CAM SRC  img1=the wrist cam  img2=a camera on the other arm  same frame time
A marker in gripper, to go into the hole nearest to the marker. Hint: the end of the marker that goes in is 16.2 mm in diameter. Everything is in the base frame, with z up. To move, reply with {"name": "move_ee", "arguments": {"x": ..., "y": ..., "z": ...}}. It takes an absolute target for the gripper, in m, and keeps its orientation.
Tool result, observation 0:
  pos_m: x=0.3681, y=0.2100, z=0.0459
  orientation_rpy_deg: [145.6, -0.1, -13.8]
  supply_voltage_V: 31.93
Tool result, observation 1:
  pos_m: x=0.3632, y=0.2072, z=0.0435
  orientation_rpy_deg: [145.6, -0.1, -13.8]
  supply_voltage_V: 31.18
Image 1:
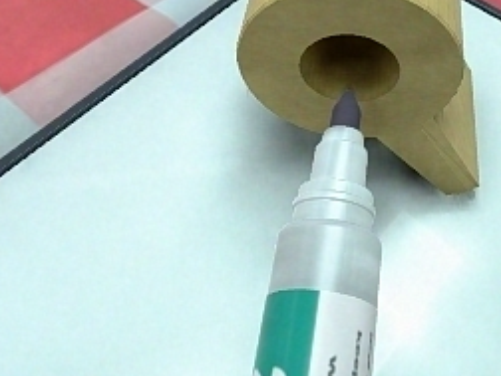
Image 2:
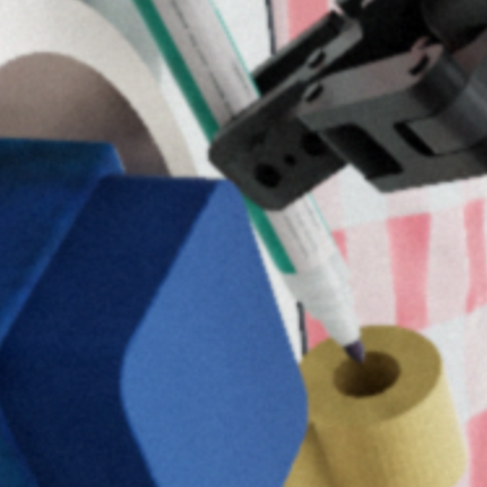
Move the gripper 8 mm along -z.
{"name": "move_ee", "arguments": {"x": 0.3632, "y": 0.2072, "z": 0.0355}}
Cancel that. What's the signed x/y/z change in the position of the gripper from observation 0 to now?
x=-0.0049, y=-0.0028, z=-0.0024
